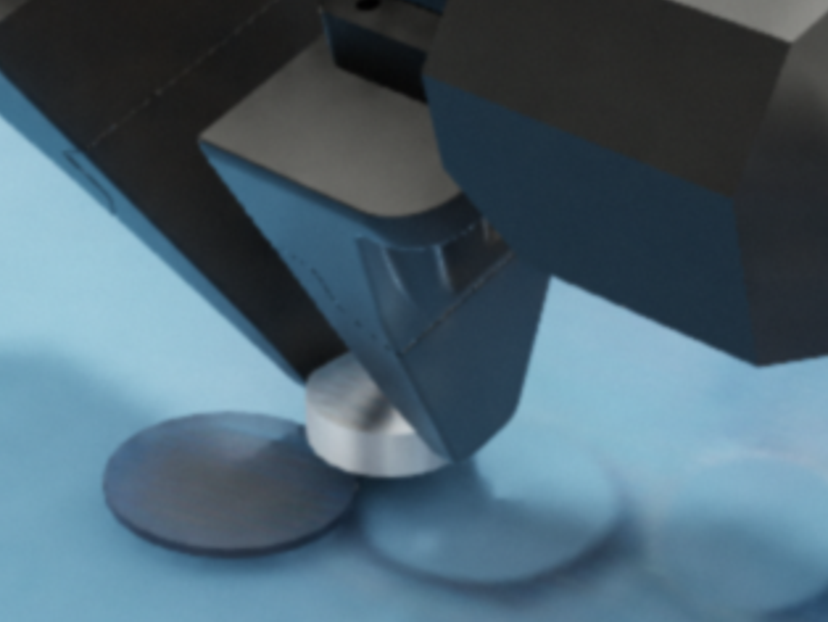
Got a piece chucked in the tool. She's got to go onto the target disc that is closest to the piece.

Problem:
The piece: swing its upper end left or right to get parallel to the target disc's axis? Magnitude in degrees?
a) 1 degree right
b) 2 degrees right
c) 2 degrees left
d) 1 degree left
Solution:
b
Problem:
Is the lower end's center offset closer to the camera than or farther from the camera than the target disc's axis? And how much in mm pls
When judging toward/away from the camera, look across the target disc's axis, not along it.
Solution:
Farther, 7.9 mm
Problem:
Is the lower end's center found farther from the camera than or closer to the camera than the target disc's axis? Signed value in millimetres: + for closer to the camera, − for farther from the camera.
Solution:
-7.9
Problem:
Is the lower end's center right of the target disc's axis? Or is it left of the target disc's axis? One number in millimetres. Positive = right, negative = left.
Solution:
18.9
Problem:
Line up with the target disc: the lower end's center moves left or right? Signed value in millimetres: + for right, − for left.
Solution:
-18.9
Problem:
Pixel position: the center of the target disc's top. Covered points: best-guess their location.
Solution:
(230, 477)
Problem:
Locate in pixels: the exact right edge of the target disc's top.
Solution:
(357, 479)
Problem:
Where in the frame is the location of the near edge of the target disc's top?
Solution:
(225, 548)
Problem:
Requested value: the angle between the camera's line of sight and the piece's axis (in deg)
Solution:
57 degrees
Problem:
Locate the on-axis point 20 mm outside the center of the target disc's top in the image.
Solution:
(230, 330)
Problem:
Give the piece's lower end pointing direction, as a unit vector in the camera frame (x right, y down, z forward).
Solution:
[0.06, 0.84, 0.55]
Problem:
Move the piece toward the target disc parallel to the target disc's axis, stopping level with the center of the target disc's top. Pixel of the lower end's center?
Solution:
(389, 444)
